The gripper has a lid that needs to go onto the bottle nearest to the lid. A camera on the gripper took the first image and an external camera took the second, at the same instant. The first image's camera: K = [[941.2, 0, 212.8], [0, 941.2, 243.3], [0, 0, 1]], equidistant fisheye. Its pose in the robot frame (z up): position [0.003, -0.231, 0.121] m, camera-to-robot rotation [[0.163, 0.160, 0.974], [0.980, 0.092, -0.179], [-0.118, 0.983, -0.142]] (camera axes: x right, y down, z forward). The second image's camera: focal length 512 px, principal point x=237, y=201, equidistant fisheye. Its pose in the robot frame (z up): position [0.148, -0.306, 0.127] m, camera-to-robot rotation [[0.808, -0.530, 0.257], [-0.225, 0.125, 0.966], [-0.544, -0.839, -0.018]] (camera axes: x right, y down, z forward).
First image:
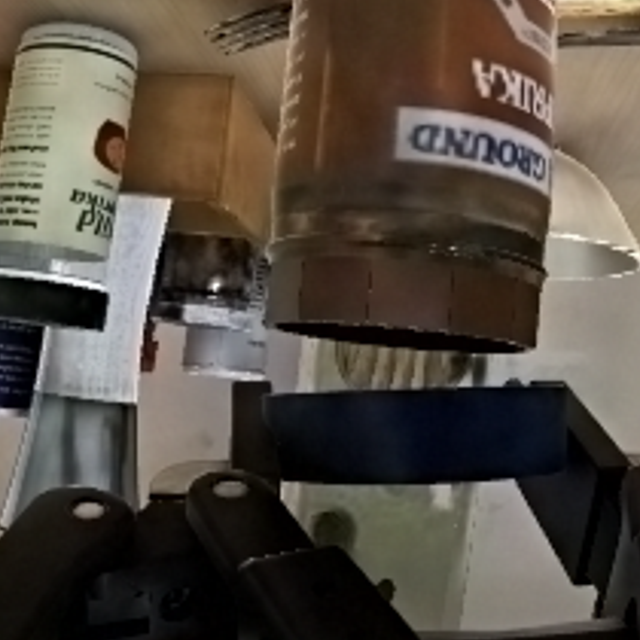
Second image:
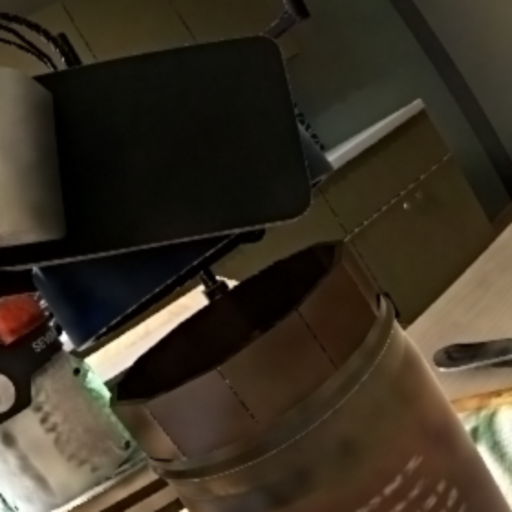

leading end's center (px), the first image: x=414, y=392
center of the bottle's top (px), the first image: x=398, y=340
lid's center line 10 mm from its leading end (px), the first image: x=415, y=452
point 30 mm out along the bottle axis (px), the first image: x=377, y=523
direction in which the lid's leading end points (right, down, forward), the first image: [0.00, -0.98, 0.18]
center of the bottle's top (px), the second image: x=222, y=317
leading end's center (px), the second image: x=208, y=262
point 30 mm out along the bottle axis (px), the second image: x=117, y=156
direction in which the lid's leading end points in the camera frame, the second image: [0.58, 0.81, -0.10]
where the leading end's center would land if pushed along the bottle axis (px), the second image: x=234, y=303
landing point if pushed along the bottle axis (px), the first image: x=419, y=344
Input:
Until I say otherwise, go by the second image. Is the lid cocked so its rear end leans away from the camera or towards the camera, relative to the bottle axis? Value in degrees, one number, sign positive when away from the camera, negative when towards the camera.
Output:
7
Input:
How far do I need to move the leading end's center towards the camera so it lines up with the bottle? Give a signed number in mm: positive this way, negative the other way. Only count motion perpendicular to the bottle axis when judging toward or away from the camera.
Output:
4.1
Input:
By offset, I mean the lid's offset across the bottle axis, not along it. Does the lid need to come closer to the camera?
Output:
Yes.
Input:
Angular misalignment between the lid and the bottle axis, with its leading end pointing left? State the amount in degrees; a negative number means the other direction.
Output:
-2
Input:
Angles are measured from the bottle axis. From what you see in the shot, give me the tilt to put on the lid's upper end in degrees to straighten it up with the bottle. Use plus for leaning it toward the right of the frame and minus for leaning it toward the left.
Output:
2°
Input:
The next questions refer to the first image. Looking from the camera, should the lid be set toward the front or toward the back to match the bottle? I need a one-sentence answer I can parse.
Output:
It should be set toward the front.
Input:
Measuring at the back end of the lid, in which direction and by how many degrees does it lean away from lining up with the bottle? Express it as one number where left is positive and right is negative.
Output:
-7°
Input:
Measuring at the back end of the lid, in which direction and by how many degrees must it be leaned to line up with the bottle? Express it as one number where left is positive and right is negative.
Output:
+7°
